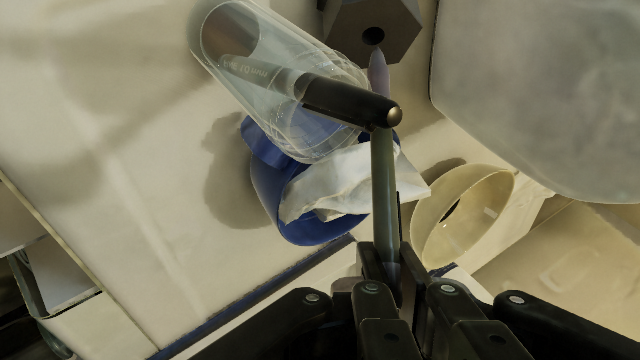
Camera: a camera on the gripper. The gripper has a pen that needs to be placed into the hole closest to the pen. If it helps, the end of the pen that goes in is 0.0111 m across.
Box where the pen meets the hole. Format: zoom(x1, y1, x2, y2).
zoom(300, 0, 450, 150)
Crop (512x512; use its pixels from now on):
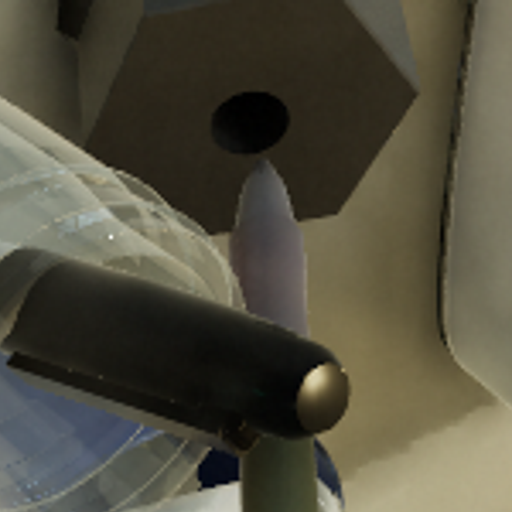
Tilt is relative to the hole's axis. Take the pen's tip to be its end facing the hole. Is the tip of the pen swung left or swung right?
It's swung right.
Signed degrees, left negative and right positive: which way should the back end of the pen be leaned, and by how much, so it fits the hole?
+4°
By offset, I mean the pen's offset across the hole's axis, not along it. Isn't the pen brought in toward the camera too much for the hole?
Yes
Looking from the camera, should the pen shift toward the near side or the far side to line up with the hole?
Far side
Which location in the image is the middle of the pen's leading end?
[262, 165]
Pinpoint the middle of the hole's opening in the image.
[249, 123]
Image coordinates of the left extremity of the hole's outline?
[209, 131]
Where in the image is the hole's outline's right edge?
[289, 116]
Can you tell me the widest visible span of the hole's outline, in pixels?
80
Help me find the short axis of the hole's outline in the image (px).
62
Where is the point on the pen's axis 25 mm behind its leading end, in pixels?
[268, 291]
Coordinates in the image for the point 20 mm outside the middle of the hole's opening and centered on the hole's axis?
[261, 213]
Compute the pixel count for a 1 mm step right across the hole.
6.3
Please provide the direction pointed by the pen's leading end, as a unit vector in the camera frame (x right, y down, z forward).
[0.03, -0.88, 0.48]
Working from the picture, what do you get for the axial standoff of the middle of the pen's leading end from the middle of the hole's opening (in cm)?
1.71
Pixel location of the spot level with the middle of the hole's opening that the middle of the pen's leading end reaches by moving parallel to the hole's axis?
[251, 88]
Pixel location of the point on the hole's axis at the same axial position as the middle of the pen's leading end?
[259, 199]
